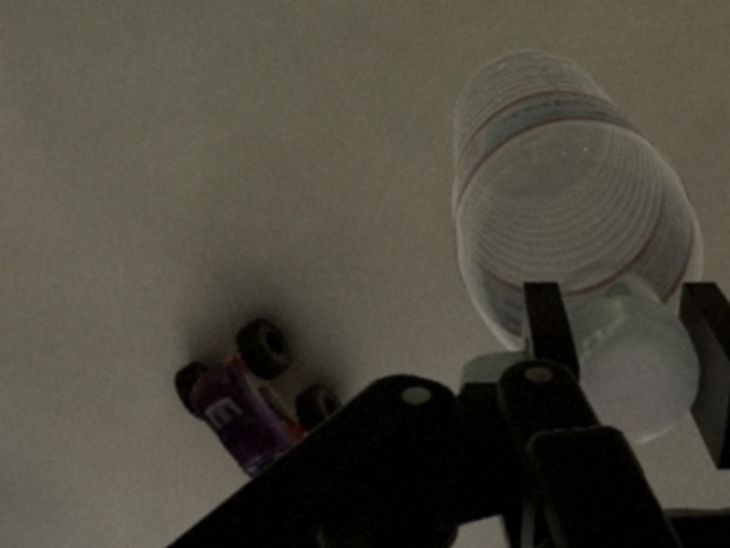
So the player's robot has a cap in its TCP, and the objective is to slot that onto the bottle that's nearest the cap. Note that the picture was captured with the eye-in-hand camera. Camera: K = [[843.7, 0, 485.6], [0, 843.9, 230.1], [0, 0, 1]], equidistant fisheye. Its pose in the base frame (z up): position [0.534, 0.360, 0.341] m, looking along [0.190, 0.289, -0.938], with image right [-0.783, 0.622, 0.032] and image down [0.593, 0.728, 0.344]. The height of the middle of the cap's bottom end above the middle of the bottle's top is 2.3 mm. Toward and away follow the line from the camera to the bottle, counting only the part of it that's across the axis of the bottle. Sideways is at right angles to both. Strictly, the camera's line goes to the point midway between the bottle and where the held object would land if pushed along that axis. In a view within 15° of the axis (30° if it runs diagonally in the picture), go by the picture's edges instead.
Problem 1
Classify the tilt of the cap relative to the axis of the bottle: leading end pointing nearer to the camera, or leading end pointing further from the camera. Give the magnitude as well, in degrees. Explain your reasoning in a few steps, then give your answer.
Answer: If it were straight, the cap would be seen about 31° from end-on
It's seen about 30° from end-on
Its rear end leans 31 - 30 = 1° nearer to the camera, so its leading end points further from the camera
Answer: Further, 1°
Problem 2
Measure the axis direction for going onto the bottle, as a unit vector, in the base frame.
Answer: [0.00, 0.00, -1.00]
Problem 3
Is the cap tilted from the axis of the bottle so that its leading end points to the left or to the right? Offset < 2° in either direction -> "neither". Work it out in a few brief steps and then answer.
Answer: Leading end at [620, 359]
10 mm back along its center line: [629, 384]
If it were straight, that would be at [629, 384]
The difference has a component of 0.2 px to the left
At about 5.32 px/mm, that's 0.2 / 5.32 = 0.0 mm
Its rear end leans asin(0.0 / 10) = 0° that way
Answer: neither
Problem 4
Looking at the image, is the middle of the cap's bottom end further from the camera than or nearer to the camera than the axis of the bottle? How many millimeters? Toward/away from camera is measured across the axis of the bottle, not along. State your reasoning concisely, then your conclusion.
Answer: Leading end at [620, 359], bottle at [616, 345]
Gap along the axis ≈ 2.3 mm
Pushed straight on, it lands at [618, 353]
Its miss has a component of 8.0 px further from the camera
Scale that way ≈ 4.3 px/mm
Offset = 8.0 / 4.3 = 1.9 mm
Answer: Further, 1.9 mm
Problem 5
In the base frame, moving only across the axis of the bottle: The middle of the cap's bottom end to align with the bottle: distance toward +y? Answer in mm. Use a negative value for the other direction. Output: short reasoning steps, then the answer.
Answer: Move to the right ≈ 0.3 mm, along [-0.96, 0.29, 0.00]
Move further from the camera ≈ -1.9 mm, along [0.29, 0.96, 0.00]
y: 0.3 × 0.29 + -1.9 × 0.96 = -1.7 mm
Answer: -1.7
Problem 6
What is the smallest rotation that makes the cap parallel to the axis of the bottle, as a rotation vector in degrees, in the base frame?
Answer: [-1, 0, 0]
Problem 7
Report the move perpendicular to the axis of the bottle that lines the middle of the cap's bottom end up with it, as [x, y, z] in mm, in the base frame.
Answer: [-0.8, -1.7, 0.0]
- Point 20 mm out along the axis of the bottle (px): [635, 397]
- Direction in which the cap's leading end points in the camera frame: [-0.02, -0.34, 0.94]
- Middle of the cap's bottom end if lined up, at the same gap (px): [618, 351]
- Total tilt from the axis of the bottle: 1°
